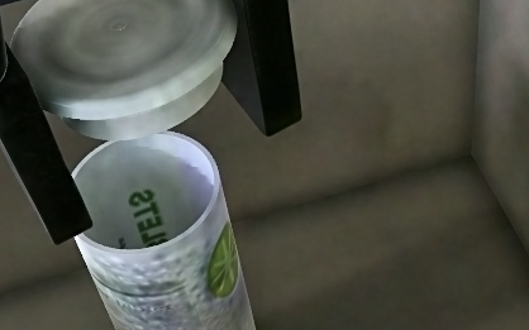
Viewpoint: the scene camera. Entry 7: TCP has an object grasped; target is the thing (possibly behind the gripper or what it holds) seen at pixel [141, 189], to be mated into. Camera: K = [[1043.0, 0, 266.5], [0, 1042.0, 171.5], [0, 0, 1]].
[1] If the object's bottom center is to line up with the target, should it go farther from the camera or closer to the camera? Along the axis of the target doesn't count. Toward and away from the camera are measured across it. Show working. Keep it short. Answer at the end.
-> Bottom at (138, 78), target at (141, 189)
Gap along the axis ≈ 34.5 mm
Pushed straight in, it lands at (178, 211)
Its miss has a component of 32.4 px closer to the camera
Scale that way ≈ 4.11 px/mm
Offset = 32.4 / 4.11 = 7.9 mm
Answer: Farther
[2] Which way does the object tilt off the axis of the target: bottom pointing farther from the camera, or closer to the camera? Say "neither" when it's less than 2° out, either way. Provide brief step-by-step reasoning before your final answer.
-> Bottom at (138, 78)
10 mm back along its center line: (121, 29)
If it were straight, that would be at (124, 31)
The difference has a component of 3.1 px farther from the camera
At about 4.35 px/mm, that's 3.1 / 4.35 = 0.7 mm
Its back end leans asin(0.7 / 10) = 4° that way, so its bottom points closer to the camera
Answer: Closer
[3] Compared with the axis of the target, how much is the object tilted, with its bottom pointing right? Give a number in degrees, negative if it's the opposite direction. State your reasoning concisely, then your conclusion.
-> Bottom at (138, 78)
10 mm back along its center line: (121, 29)
If it were straight, that would be at (124, 31)
The difference has a component of 2.0 px left
At about 6.66 px/mm, that's 2.0 / 6.66 = 0.3 mm
Its back end leans asin(0.3 / 10) = 2° that way, so its bottom points right
Answer: +2
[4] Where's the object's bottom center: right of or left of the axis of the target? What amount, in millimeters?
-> 5.3 mm right
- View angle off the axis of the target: 41°
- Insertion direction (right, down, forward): [0.12, 0.64, 0.76]
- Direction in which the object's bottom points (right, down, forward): [0.17, 0.68, 0.72]
